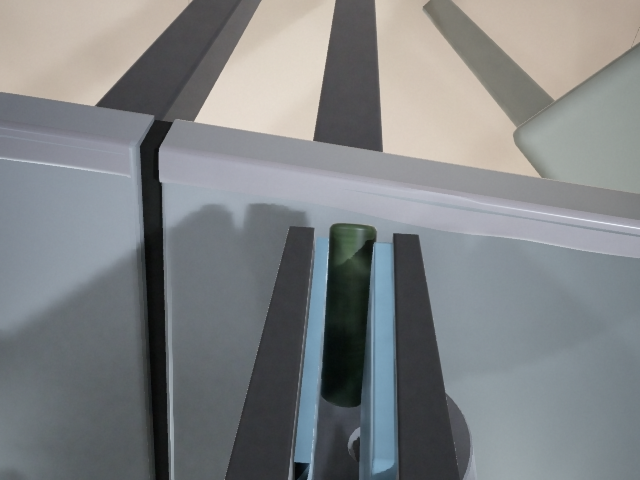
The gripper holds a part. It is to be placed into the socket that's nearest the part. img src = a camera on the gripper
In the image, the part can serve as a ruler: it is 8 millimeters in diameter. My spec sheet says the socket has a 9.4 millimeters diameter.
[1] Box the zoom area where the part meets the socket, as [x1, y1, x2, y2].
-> [200, 140, 540, 480]
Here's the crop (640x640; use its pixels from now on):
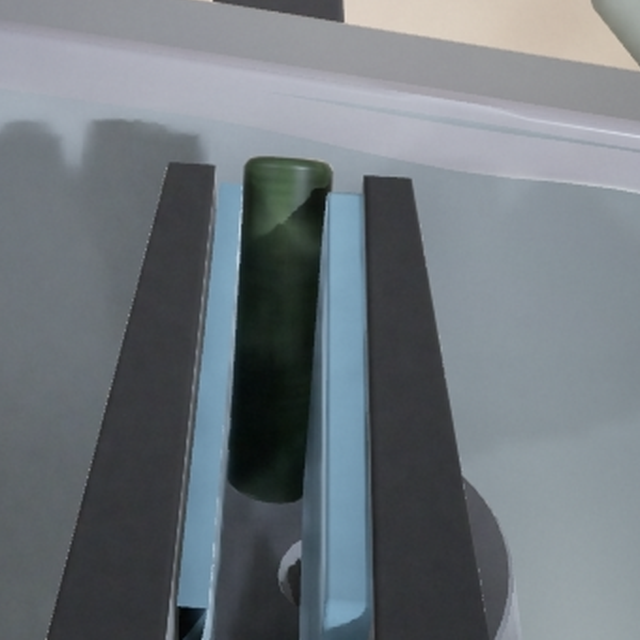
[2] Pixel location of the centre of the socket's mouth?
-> (324, 570)
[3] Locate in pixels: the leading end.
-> (267, 493)
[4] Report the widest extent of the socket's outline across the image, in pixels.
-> 96 px
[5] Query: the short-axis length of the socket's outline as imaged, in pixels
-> 79 px
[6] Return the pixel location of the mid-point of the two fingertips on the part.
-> (280, 289)
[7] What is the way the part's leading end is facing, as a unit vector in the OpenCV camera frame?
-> [-0.05, 0.96, 0.26]
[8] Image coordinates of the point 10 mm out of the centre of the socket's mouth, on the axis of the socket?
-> (307, 504)
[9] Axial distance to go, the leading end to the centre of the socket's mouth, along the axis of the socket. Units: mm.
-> 8.9 mm
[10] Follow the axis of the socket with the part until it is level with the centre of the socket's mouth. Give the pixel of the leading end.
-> (284, 551)
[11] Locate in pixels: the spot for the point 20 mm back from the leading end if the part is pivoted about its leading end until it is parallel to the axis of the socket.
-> (222, 343)
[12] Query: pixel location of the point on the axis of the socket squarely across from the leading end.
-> (309, 512)
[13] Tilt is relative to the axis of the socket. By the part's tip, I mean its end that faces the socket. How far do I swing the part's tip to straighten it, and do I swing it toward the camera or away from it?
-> 17°, away from the camera
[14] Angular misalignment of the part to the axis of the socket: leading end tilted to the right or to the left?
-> left
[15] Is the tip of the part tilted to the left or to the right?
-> The tip is tilted to the left.
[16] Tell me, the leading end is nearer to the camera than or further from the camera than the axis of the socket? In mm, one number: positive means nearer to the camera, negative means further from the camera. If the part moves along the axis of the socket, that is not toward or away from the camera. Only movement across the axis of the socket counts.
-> -3.6
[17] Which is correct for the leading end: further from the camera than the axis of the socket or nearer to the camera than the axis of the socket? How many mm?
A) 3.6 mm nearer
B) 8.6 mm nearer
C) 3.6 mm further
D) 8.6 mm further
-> C
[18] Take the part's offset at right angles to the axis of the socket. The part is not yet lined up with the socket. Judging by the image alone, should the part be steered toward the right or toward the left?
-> Toward the right
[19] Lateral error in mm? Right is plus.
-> -3.4 mm
